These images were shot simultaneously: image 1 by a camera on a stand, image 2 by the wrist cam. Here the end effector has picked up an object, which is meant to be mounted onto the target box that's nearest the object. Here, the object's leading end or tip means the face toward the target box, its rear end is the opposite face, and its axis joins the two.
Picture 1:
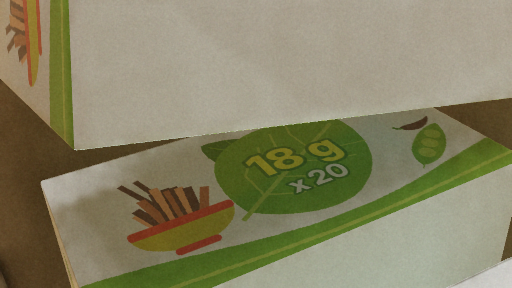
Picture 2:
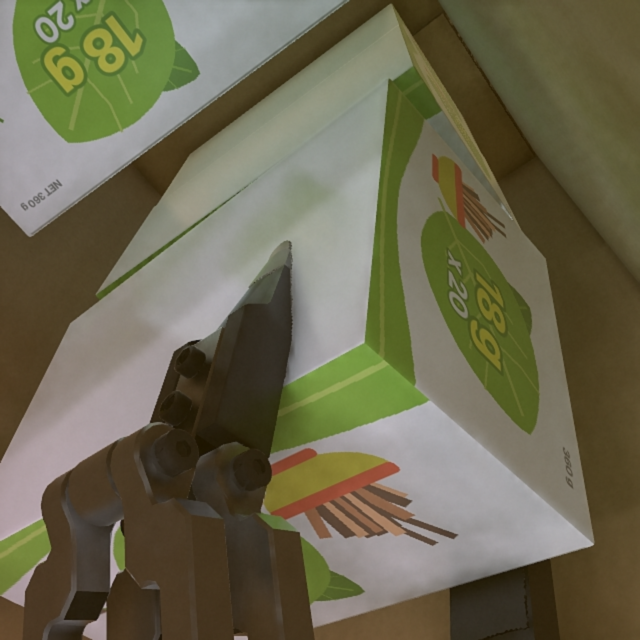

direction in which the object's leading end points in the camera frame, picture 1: [-0.06, 0.95, 0.29]
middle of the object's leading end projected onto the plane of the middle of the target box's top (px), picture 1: [288, 180]
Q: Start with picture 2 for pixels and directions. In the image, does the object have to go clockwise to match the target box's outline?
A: Yes.
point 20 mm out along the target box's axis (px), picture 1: [280, 112]
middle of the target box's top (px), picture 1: [282, 167]
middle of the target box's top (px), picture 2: [303, 269]
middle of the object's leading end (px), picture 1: [286, 87]
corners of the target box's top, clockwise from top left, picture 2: [92, 295], [413, 64], [527, 241], [218, 426]
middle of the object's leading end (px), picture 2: [287, 291]
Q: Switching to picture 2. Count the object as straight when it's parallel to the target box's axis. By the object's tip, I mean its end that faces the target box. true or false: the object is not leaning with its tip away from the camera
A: true
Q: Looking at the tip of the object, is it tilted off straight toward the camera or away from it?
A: Toward
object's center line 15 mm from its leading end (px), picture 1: [291, 32]
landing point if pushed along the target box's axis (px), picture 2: [295, 250]
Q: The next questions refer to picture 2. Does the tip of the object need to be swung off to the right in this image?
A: No.
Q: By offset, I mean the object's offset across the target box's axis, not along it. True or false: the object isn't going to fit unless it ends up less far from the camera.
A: False
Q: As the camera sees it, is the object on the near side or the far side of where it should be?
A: the near side
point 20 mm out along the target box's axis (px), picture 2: [299, 294]
